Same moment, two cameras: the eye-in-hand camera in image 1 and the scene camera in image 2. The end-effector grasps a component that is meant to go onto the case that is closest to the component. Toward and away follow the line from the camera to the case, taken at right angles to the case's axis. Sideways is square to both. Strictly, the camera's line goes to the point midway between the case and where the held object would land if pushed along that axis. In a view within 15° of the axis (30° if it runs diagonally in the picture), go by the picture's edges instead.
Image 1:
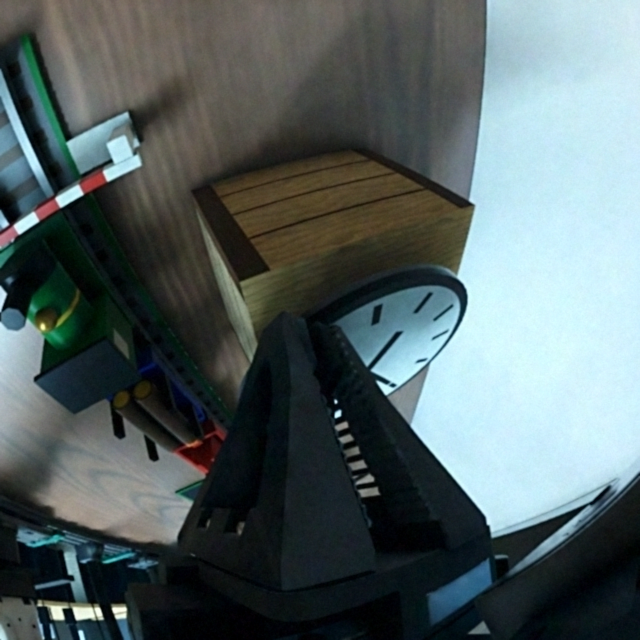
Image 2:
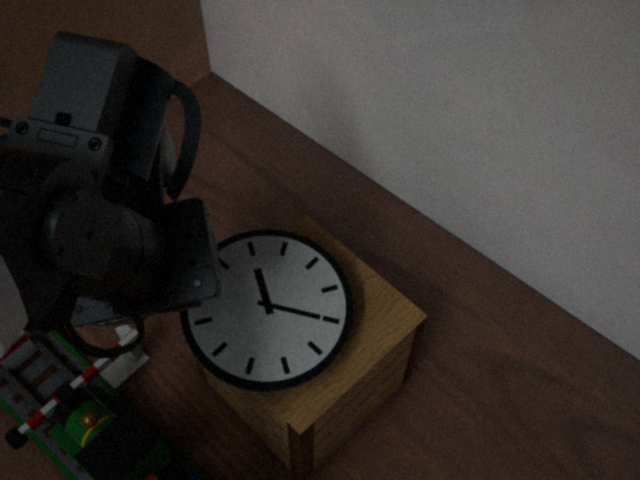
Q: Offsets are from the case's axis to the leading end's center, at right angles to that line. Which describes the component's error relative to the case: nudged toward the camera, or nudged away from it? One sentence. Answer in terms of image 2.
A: It's nudged toward the camera.
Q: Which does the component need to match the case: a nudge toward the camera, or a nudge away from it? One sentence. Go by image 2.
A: It needs a nudge away from the camera.
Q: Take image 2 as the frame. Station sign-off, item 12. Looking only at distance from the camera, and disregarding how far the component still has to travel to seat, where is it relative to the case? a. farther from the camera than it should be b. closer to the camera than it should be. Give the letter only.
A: b
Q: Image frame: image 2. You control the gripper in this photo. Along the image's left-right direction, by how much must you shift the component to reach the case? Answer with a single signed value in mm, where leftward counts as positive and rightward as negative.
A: -29 mm
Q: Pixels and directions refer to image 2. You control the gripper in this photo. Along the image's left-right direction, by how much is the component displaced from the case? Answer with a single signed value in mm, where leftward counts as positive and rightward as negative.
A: +29 mm
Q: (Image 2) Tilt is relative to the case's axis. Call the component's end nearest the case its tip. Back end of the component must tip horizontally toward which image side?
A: Left
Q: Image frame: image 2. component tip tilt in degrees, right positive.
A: -2.6
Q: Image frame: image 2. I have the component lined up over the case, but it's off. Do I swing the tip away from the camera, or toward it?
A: Toward the camera.
